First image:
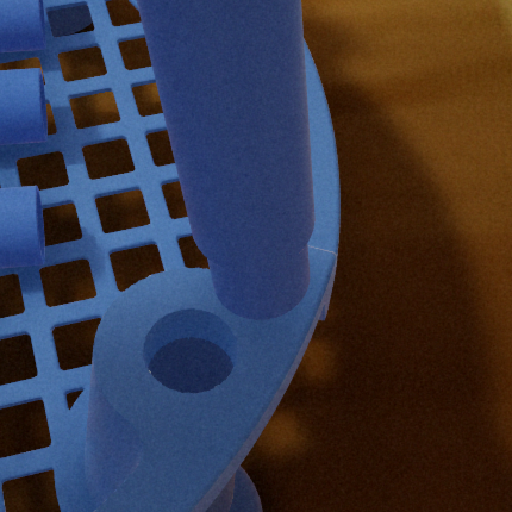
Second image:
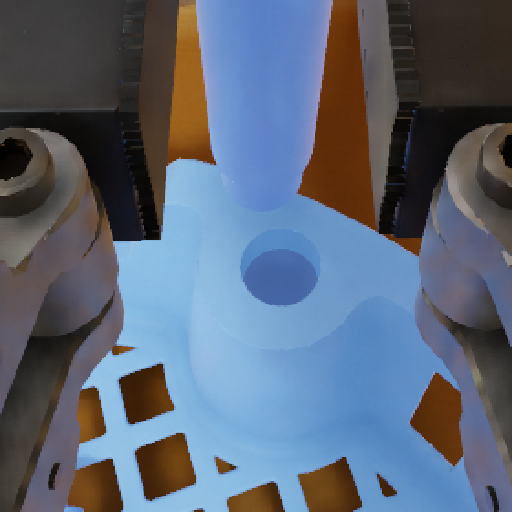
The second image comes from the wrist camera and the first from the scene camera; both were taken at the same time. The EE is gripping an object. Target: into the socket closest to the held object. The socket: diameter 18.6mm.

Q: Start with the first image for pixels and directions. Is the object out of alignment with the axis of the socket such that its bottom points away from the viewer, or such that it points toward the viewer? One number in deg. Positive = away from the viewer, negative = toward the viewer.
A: +1
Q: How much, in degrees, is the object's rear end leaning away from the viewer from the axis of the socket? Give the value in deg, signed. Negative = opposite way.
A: -1
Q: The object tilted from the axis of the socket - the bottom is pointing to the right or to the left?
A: Right
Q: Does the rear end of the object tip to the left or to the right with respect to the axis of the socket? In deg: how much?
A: 7° left
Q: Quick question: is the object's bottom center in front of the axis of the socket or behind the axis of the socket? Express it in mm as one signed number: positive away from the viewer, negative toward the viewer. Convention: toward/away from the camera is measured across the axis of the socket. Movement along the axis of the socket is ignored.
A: +4.0
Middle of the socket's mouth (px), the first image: (191, 349)
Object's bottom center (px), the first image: (261, 279)
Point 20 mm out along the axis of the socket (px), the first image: (191, 298)
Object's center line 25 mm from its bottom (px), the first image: (250, 203)
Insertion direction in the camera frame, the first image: [-0.02, 0.57, 0.82]
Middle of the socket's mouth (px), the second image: (280, 266)
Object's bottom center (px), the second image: (262, 174)
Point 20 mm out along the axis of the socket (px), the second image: (280, 230)
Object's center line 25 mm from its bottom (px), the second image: (262, 132)
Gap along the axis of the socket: 21.5 mm
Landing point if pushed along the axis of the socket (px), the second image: (263, 215)
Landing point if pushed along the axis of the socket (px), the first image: (255, 335)
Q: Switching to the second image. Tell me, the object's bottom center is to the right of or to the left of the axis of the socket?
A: Left
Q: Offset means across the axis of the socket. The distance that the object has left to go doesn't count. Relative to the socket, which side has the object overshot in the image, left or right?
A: Left
